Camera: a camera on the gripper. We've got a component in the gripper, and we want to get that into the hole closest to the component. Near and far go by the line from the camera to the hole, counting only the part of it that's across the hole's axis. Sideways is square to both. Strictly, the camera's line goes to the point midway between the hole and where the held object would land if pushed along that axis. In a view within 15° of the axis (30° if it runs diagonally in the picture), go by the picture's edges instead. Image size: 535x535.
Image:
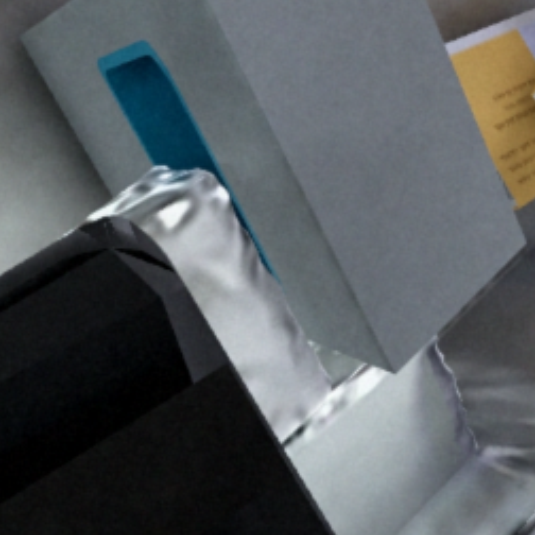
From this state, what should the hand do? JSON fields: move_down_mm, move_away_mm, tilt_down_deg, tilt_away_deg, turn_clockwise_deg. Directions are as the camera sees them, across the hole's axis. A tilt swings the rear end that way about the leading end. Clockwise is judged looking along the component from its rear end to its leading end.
{"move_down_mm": -25.0, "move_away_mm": 7.5, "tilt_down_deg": 0, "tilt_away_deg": -2, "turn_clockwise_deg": -1}

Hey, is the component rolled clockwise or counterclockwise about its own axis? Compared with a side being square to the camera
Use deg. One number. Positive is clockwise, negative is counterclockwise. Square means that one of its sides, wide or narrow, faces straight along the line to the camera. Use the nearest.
29.7
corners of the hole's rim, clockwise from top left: [101, 69], [154, 52], [281, 289], [212, 267]
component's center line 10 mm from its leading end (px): [216, 299]
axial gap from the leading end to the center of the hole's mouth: 5.0 mm
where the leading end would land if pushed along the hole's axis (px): [268, 256]
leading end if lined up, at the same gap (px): [171, 186]
